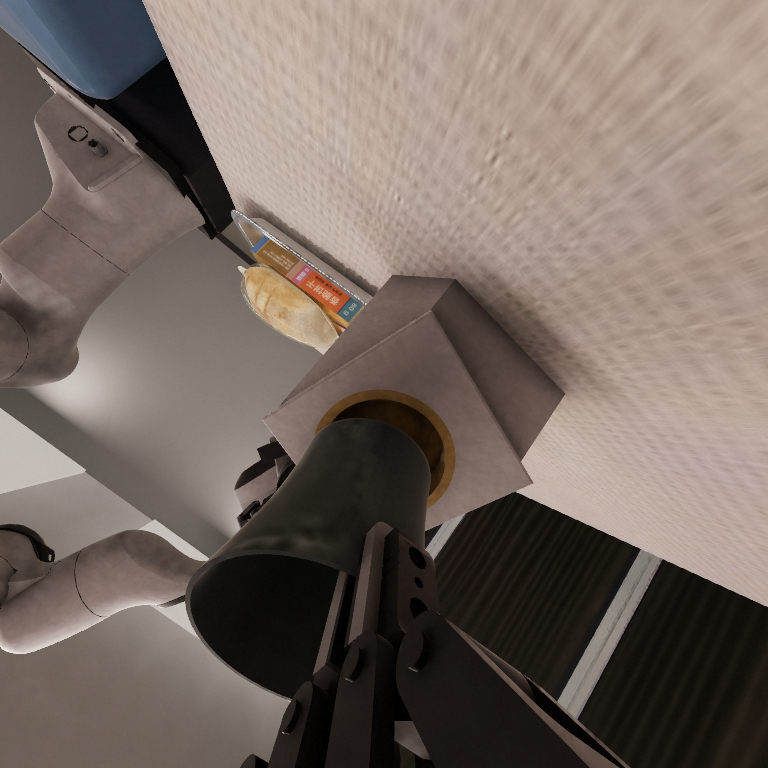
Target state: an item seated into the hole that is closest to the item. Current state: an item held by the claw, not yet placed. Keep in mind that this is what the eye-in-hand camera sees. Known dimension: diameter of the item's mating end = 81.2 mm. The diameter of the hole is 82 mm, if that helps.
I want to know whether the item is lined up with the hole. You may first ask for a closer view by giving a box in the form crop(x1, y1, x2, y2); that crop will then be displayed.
crop(140, 360, 510, 730)
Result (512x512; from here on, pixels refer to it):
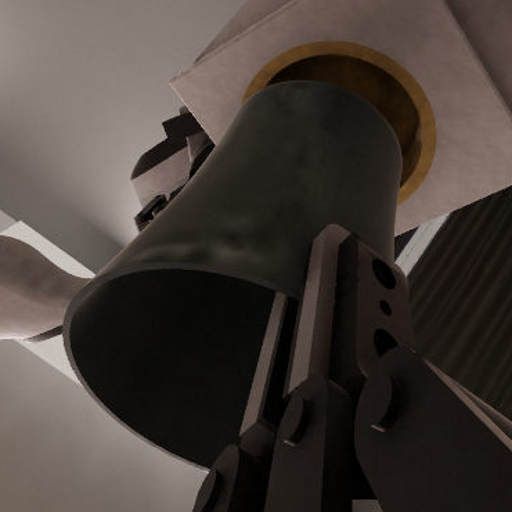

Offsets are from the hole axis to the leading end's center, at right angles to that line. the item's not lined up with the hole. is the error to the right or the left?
to the left

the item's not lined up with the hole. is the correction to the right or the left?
to the right

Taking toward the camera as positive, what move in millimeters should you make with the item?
8 mm

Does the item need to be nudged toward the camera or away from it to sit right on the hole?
Toward it

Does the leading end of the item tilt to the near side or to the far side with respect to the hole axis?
Near side

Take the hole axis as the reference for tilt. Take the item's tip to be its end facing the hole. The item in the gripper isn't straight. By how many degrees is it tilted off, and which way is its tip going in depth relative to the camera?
8°, tip toward the camera
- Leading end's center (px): (313, 154)
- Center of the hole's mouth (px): (334, 136)
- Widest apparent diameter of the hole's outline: 173 px
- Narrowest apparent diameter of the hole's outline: 153 px
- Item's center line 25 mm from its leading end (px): (301, 194)
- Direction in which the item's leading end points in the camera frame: [0.16, -0.38, 0.91]
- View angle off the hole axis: 30°
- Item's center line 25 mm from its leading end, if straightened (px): (303, 188)
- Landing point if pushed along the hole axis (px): (316, 145)
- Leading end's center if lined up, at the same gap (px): (332, 145)
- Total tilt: 8°
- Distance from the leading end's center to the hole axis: 11 mm
